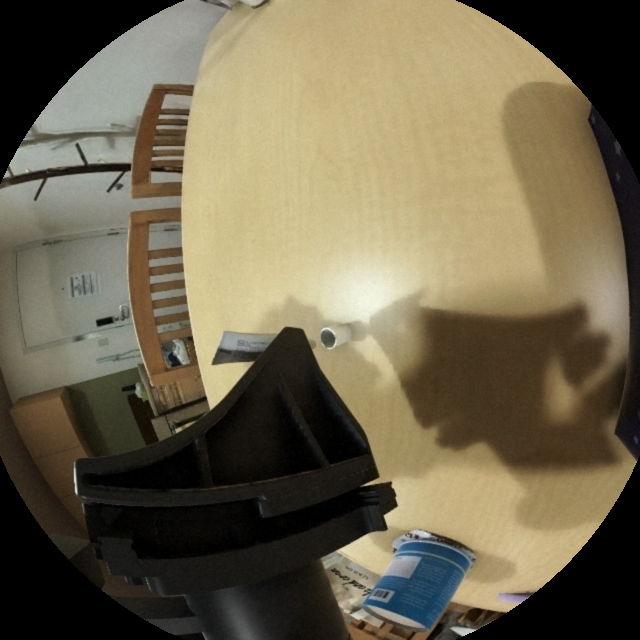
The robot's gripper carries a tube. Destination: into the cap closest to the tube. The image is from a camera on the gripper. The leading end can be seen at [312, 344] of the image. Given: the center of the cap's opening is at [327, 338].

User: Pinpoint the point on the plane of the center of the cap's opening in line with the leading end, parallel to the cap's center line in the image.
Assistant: [327, 338]
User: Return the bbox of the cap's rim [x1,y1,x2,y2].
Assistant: [320, 329, 335, 347]
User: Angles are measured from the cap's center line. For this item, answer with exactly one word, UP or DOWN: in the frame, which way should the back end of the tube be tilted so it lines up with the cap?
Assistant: DOWN
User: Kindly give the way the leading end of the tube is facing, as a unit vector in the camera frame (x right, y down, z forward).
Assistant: [0.69, 0.02, 0.72]
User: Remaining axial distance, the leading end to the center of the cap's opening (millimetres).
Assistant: 14.4 mm
